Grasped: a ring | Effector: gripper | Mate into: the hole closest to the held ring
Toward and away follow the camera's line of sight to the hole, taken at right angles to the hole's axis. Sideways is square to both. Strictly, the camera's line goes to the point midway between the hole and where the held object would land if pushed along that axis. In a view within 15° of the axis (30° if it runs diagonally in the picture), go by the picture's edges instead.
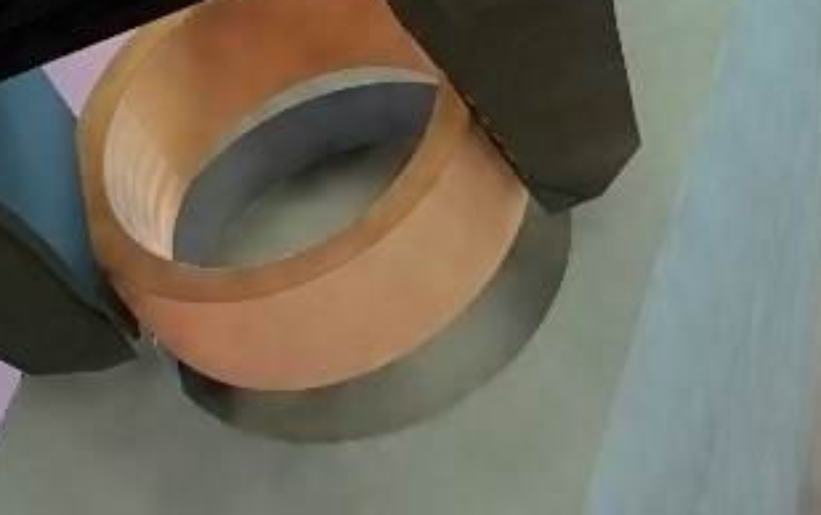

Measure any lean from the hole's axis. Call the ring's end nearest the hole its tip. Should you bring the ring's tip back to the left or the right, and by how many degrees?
The left, 5.8°
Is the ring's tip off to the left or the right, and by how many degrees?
The right, 5.8°
